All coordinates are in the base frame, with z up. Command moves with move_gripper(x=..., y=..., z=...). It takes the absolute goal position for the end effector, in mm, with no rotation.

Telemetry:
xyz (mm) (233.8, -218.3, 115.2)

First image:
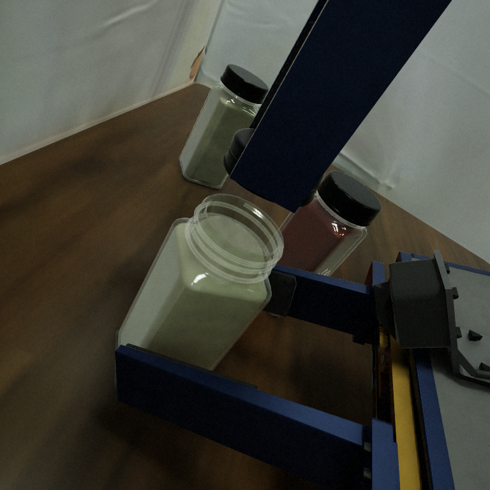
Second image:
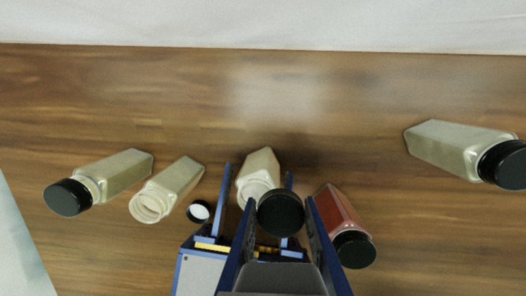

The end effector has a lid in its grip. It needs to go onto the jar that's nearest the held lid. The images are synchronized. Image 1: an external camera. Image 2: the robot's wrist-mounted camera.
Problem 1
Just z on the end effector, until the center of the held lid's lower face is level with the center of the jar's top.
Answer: move_gripper(x=233.8, y=-218.3, z=104.7)
